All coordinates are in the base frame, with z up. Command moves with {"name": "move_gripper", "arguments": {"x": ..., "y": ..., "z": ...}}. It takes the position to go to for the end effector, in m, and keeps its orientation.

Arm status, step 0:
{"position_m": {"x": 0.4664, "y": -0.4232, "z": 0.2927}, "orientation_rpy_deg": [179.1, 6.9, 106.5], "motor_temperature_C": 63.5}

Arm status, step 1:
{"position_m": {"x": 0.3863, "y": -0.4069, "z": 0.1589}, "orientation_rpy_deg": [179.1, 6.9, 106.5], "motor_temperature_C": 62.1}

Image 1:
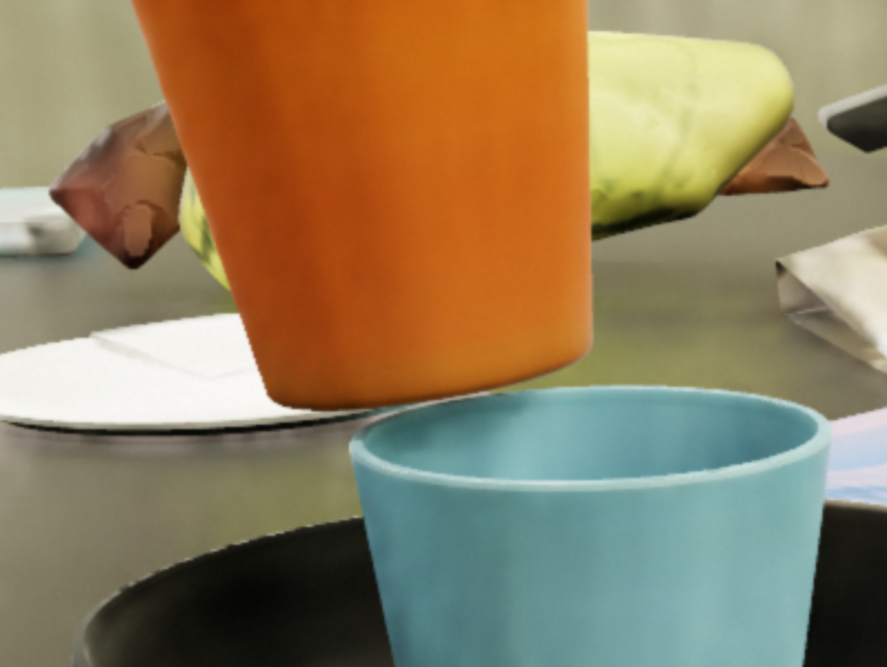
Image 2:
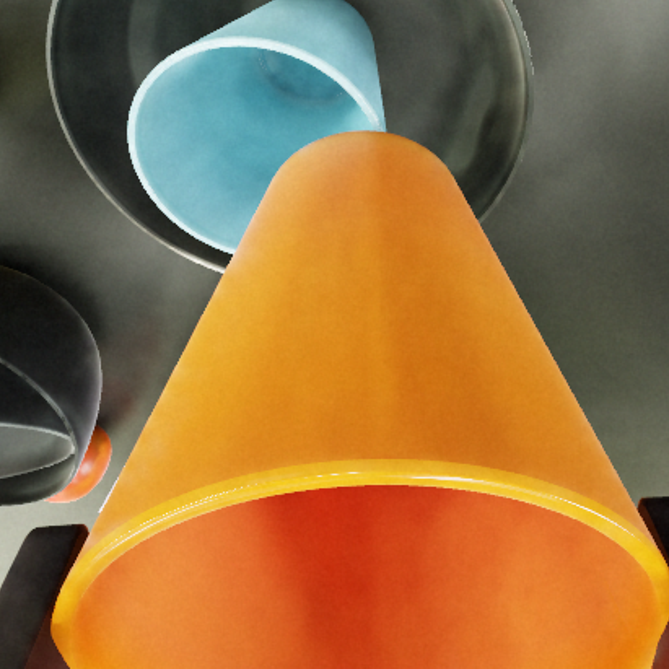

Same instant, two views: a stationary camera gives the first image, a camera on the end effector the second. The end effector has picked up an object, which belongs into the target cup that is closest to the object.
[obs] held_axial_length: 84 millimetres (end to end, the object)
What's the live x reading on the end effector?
0.3863 m

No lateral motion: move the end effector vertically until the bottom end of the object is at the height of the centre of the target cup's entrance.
{"name": "move_gripper", "arguments": {"x": 0.3863, "y": -0.4069, "z": 0.1530}}
